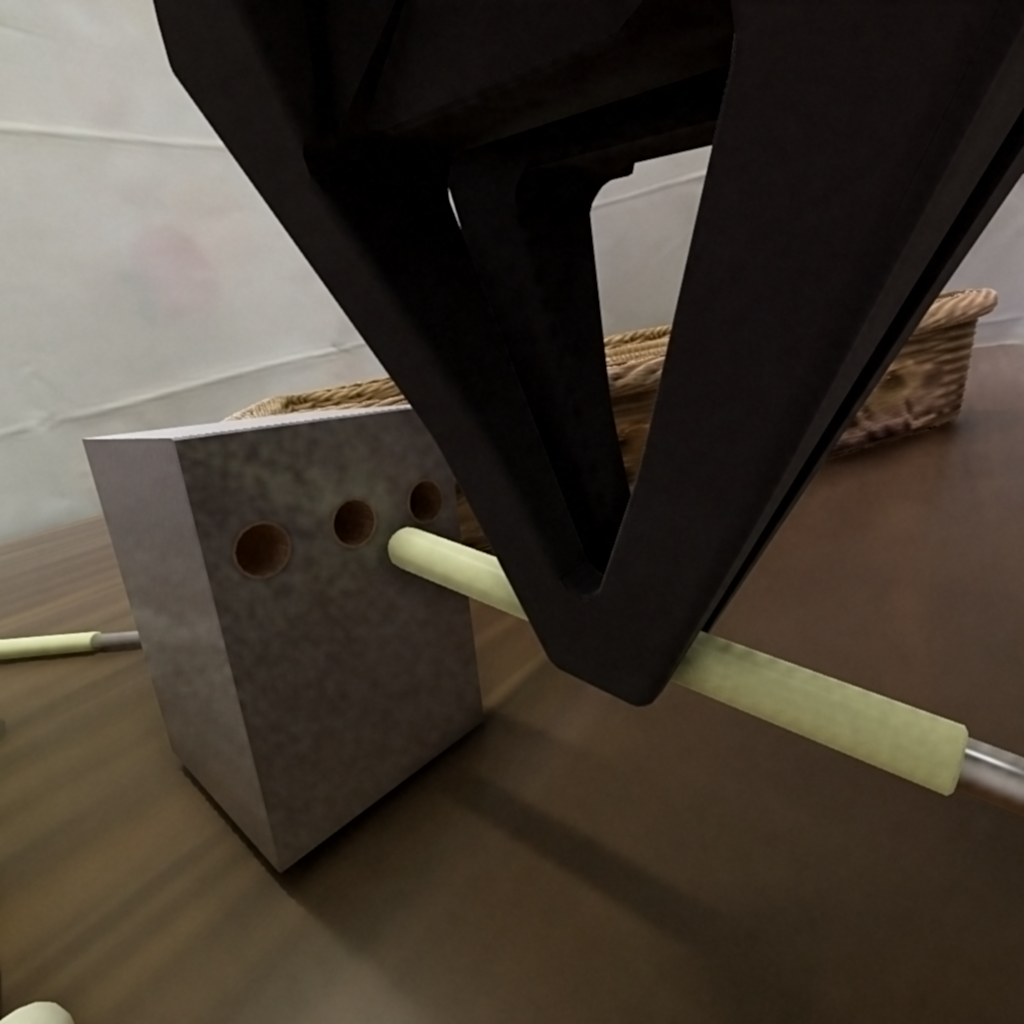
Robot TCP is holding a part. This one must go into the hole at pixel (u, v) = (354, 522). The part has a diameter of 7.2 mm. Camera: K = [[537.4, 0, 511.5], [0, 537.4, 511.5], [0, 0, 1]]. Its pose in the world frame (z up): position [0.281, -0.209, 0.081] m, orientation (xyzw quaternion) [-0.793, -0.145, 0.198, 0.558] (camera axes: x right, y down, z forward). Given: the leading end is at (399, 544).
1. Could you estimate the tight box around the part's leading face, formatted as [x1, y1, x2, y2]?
[383, 526, 413, 562]
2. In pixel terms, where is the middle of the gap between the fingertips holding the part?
(619, 665)
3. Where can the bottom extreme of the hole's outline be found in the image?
(349, 545)
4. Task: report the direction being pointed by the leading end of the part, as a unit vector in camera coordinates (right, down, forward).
[-0.75, -0.20, 0.63]
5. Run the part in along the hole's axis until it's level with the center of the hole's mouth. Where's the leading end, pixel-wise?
(389, 542)
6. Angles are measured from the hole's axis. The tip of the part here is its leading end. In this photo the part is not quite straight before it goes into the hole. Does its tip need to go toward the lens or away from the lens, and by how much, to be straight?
Away from the lens, 2.3°
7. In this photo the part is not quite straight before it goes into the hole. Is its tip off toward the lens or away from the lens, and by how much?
Toward the lens, 2.3°
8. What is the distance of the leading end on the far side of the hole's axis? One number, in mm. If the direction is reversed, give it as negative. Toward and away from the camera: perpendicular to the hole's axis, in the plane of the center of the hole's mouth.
8.1
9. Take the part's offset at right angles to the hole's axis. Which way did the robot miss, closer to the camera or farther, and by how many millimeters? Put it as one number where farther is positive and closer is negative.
+8.1 mm
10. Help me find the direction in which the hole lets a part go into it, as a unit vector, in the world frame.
[-0.97, 0.23, 0.00]
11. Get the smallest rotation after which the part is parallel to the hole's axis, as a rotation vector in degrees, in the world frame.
[-2, -6, 1]
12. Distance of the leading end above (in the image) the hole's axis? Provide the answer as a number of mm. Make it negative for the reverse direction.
-2.3
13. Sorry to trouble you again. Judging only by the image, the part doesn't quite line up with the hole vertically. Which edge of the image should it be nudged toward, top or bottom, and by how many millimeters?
Top, 2.3 mm
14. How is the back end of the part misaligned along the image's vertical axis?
Tilted down
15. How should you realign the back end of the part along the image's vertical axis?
Tilt it up
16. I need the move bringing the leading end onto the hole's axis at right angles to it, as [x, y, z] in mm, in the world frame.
[-1.4, -5.7, 6.1]
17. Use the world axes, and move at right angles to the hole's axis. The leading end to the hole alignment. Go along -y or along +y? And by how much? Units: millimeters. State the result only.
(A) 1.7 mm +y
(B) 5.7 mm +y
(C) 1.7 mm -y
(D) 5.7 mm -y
D
